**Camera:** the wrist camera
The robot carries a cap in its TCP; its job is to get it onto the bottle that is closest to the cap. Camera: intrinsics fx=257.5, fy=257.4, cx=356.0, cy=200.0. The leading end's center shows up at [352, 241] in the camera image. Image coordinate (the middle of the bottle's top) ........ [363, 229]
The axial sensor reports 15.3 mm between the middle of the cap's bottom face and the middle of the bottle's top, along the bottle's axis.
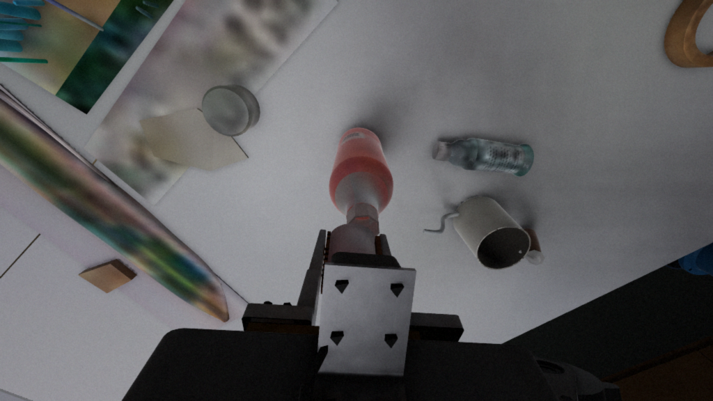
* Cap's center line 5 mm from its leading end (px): [351, 247]
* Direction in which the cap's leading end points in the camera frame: [-0.01, -0.56, 0.83]
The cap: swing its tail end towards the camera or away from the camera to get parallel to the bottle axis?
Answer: Towards
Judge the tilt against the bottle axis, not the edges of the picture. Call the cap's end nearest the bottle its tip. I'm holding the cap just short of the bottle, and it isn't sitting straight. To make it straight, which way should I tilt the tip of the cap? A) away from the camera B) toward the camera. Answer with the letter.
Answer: A
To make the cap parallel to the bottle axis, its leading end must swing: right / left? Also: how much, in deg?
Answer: 0°
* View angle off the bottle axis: 33°
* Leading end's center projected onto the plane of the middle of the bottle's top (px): [352, 229]
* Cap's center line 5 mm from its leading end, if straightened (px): [351, 246]
